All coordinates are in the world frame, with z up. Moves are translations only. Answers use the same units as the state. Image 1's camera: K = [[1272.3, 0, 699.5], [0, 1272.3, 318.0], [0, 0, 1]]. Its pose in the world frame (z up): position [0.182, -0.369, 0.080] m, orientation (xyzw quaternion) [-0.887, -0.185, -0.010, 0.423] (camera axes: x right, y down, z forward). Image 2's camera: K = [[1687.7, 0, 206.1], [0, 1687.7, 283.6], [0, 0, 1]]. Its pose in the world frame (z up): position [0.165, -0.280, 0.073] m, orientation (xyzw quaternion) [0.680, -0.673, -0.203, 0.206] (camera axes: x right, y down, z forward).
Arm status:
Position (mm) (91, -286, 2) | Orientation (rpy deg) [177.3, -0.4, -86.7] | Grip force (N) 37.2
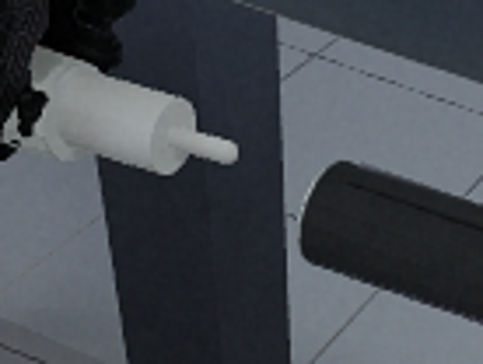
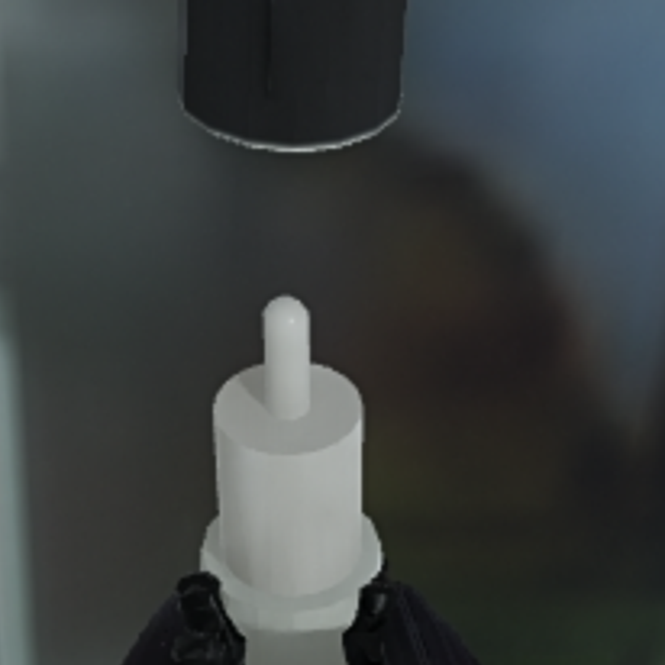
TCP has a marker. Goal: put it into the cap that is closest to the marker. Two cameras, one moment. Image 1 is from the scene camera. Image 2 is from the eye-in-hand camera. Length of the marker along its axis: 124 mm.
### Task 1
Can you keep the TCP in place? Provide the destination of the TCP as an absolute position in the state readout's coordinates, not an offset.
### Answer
(91, -286, 2)
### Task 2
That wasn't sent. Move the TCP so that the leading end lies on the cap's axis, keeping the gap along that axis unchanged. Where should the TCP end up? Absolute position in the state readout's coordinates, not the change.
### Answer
(91, -286, -1)
